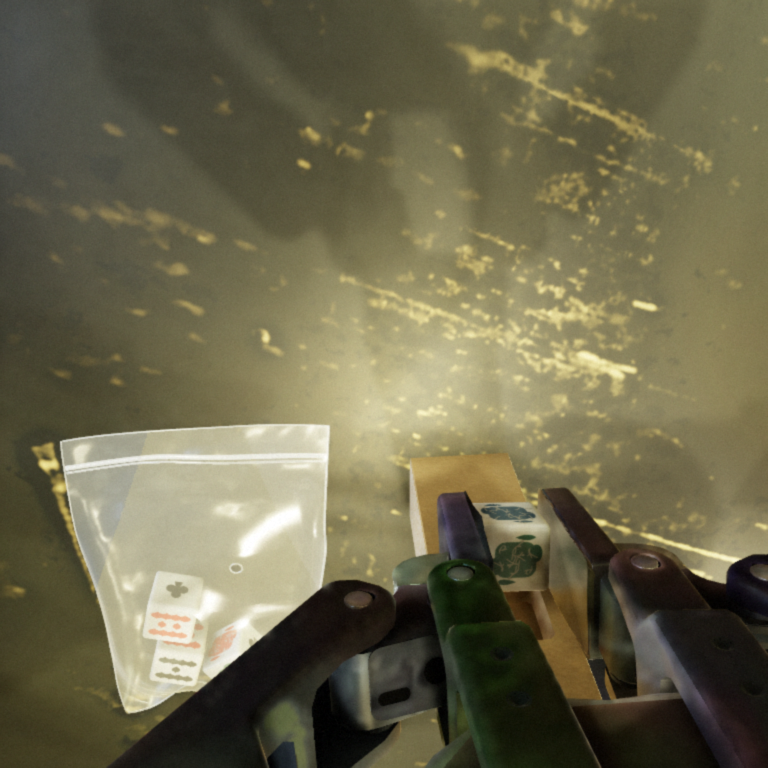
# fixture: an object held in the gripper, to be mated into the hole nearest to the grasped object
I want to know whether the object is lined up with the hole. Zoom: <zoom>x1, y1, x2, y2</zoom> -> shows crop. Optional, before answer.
<zoom>360, 450, 600, 690</zoom>
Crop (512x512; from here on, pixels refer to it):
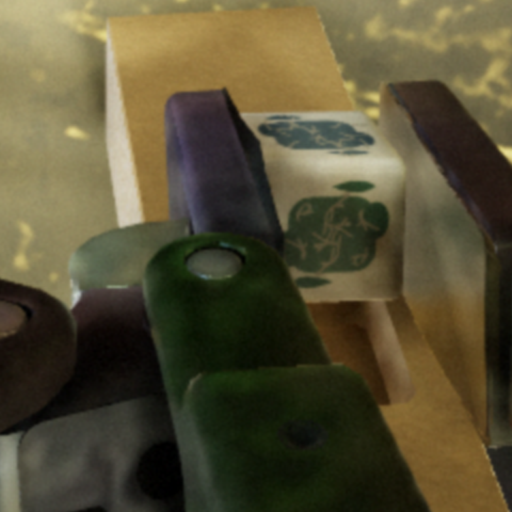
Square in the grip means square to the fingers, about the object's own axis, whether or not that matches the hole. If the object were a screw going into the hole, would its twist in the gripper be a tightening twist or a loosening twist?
It would be a loosening twist of 2 degrees.
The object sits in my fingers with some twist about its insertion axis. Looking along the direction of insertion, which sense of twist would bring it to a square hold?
Clockwise
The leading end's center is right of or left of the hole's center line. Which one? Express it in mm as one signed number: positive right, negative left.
0.2
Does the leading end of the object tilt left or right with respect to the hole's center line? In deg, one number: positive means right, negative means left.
3
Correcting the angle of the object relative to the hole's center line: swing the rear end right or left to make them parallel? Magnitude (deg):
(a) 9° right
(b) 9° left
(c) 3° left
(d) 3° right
d
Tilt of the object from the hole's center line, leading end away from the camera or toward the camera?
toward
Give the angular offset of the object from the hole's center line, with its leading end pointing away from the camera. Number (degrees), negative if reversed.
-19
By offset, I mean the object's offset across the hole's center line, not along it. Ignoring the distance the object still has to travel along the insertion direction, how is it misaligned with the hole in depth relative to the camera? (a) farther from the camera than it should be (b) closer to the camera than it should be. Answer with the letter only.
a
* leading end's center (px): [312, 271]
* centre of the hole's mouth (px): [304, 336]
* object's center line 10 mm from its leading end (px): [316, 185]
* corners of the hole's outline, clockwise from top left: [200, 275], [371, 264], [420, 402], [229, 415]
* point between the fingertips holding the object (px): [307, 167]
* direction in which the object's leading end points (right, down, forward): [-0.01, 0.98, 0.18]
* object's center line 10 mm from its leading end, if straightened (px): [318, 202]
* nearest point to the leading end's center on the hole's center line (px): [309, 284]
